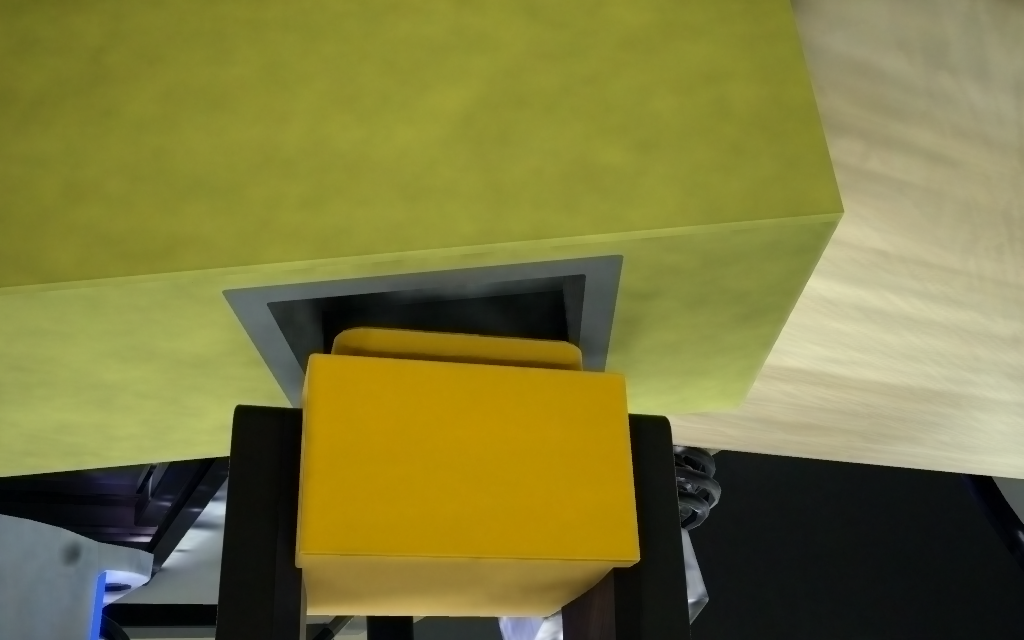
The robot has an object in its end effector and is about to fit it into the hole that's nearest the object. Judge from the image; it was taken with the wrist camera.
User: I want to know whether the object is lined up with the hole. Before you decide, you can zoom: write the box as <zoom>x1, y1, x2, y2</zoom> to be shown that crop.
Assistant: <zoom>230, 110, 760, 640</zoom>
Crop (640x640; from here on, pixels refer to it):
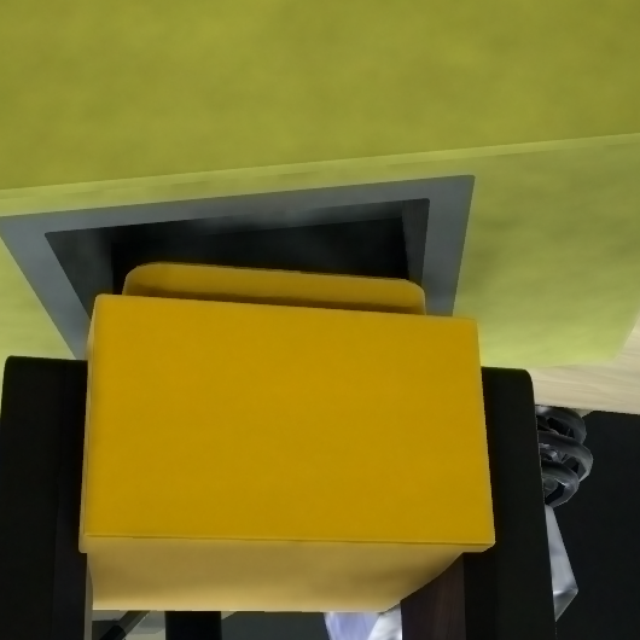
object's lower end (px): (257, 324)
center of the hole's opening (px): (253, 290)
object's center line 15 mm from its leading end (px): (258, 480)
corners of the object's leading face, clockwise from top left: (129, 256), (433, 279), (356, 378), (104, 364)
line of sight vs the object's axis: 68°
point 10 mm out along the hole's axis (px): (259, 389)
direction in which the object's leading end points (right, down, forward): [-0.03, -0.91, 0.42]
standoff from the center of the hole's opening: 0.0036 m
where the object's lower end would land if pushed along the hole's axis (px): (254, 289)
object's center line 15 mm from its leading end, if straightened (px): (267, 480)
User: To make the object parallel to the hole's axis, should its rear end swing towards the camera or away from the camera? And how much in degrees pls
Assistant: 0°
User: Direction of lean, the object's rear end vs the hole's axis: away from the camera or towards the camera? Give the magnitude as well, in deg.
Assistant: 0°
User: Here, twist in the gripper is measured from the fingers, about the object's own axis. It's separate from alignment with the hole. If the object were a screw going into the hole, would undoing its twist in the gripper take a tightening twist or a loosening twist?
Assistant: It would take a loosening twist of 4 degrees.
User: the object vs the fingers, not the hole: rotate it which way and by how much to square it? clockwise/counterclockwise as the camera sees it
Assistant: counterclockwise, 4°
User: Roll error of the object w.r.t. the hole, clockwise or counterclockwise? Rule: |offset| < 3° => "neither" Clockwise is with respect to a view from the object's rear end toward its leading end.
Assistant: clockwise
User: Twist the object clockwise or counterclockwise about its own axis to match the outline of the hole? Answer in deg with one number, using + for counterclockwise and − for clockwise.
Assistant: +15
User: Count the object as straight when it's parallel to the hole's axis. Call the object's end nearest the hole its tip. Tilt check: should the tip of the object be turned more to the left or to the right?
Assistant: left
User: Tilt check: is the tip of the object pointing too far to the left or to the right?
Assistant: right
